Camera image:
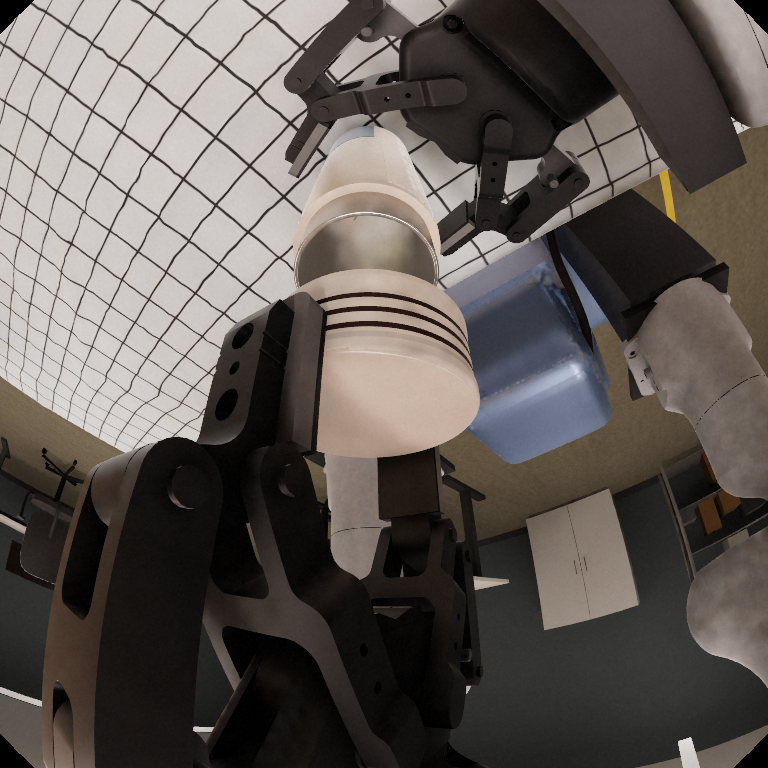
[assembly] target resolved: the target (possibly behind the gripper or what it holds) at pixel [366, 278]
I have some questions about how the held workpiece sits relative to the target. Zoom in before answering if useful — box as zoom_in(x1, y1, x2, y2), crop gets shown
zoom_in(120, 90, 480, 450)
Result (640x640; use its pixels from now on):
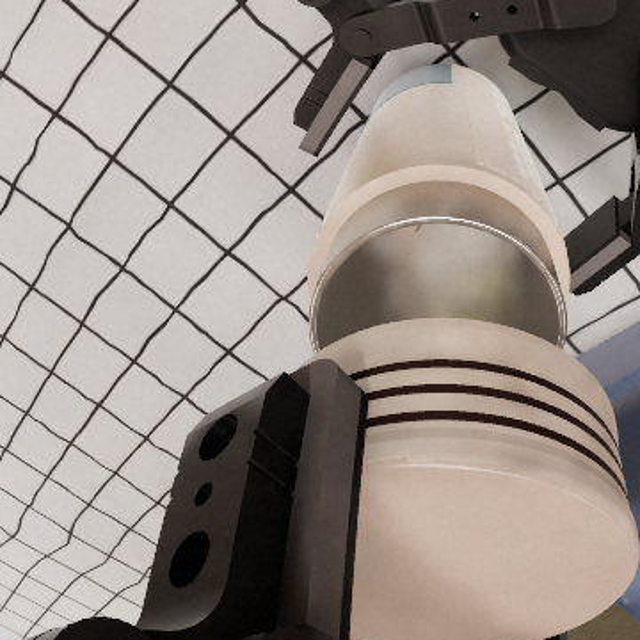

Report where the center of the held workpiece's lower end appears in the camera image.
[442, 453]

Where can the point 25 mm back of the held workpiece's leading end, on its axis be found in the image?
[441, 575]

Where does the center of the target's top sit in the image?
[437, 334]

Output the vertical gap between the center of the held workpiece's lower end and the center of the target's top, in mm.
30 mm

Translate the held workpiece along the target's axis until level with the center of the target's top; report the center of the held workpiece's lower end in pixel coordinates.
[442, 356]

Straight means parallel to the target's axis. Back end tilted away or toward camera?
away

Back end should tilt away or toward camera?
toward

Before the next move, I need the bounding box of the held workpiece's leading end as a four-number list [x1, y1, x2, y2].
[269, 318, 615, 541]

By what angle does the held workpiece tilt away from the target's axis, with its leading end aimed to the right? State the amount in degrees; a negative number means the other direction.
0

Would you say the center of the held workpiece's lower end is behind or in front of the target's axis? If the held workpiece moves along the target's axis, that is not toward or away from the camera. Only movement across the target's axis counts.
behind

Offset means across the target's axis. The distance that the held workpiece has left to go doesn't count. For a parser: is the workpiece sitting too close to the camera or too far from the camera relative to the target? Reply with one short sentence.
It is too far from the camera.

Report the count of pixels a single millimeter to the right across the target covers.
4.7

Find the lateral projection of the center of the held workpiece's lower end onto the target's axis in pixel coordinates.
[436, 430]

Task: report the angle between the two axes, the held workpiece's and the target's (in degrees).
7°
